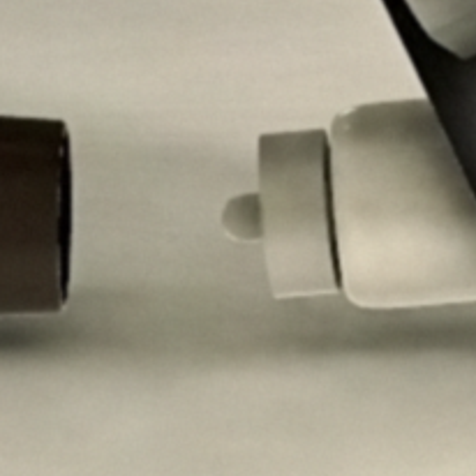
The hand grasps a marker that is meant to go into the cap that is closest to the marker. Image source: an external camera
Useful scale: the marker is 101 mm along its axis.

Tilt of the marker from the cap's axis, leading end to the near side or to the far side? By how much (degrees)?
far side, 3 degrees
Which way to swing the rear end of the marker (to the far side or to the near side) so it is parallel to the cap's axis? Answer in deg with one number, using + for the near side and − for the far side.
-3
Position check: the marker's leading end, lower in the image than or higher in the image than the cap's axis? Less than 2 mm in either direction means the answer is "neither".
neither
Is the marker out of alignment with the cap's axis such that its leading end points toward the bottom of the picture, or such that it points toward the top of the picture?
down
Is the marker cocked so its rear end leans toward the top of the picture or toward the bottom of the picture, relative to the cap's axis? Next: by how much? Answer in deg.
up, 6 degrees
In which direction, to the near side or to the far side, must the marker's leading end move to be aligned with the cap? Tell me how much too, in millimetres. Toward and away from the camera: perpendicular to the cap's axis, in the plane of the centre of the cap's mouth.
Can't tell exactly from this view: probably between 3.0 mm to the near side and 9.0 mm to the far side. A closer look or another angle would help.
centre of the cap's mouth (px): (64, 217)
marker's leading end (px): (220, 219)
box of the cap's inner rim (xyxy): [58, 129, 71, 305]
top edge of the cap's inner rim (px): (65, 128)
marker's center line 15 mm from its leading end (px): (403, 203)
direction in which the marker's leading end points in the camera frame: [-1.00, 0.09, 0.04]
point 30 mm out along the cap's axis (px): (431, 222)
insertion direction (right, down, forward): [-1.00, -0.01, -0.02]
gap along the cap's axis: 12.7 mm
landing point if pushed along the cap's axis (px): (64, 217)
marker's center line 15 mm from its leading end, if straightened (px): (404, 222)
